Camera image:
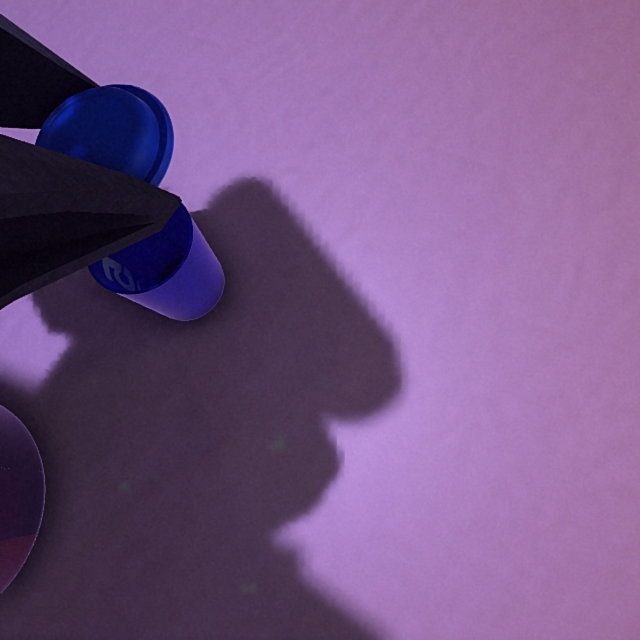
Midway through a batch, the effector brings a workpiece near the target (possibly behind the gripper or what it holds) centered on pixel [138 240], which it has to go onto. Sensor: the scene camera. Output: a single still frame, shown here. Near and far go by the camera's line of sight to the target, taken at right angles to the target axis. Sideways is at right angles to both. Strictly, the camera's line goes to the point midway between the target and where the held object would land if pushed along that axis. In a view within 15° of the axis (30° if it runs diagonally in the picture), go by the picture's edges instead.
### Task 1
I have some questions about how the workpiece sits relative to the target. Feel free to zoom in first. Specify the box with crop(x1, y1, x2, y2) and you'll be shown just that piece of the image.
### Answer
crop(0, 50, 300, 350)
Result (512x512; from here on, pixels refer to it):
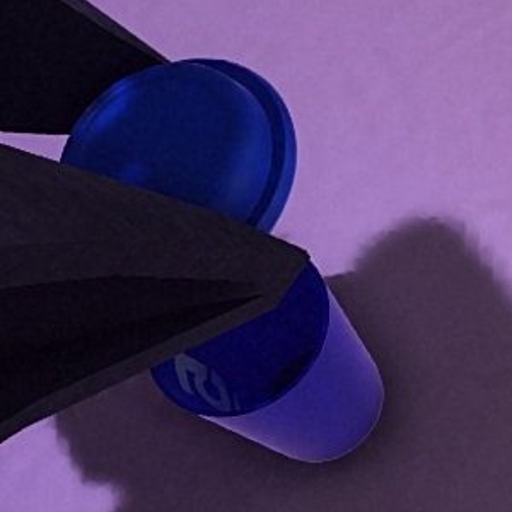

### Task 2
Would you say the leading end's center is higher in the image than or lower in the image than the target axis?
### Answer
higher

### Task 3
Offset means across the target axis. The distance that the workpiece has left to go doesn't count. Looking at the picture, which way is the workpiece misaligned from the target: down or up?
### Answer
Up

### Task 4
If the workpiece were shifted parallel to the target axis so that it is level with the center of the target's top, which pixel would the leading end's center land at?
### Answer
(237, 244)

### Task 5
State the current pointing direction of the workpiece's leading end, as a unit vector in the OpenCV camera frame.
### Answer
[0.23, 0.26, 0.94]

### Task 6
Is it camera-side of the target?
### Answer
No.

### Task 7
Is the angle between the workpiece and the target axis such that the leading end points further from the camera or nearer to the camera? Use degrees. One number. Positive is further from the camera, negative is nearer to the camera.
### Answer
-2.0

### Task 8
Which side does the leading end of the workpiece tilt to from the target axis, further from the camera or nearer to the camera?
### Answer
nearer

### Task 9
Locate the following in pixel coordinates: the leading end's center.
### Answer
(179, 182)

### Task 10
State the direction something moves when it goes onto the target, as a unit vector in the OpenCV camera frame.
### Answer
[0.16, 0.29, 0.94]

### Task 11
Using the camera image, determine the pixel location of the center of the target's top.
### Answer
(236, 324)

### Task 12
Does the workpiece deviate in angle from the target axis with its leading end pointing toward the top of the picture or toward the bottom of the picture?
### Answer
up

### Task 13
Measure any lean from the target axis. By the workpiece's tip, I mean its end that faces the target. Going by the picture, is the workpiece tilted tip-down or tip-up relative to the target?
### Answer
tip-up

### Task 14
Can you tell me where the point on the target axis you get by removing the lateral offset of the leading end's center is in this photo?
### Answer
(175, 271)

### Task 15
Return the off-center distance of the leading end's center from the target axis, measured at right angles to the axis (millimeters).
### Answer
14.2 mm

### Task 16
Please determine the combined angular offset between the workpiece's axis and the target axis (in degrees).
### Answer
4.3°
